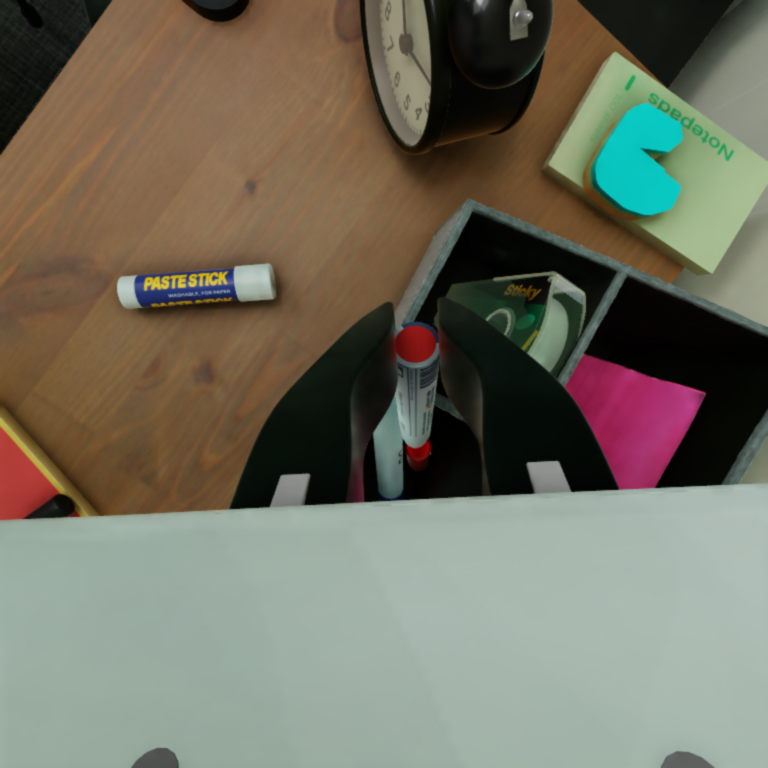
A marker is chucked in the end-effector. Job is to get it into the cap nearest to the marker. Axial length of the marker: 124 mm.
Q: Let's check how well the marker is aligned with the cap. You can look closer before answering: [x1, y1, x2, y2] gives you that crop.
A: [380, 410, 480, 510]
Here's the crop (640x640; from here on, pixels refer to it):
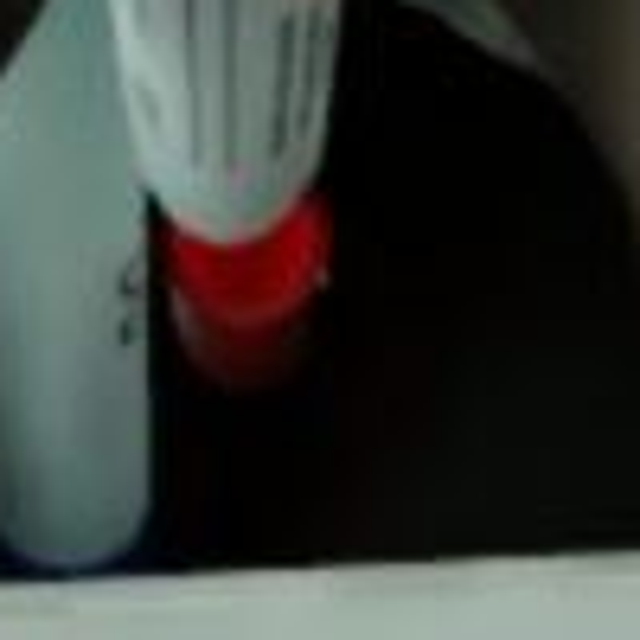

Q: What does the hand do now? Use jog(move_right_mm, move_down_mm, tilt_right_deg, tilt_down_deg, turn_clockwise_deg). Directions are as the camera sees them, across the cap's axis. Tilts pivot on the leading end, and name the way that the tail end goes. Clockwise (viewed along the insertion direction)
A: jog(1.5, 0.4, 0, 0, 0)
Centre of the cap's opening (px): [244, 238]
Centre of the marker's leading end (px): [226, 229]
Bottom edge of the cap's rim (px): [246, 307]
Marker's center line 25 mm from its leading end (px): [226, 147]
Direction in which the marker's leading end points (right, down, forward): [0.06, 0.38, 0.92]
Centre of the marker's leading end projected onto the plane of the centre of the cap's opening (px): [227, 234]
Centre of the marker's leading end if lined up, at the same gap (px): [244, 233]
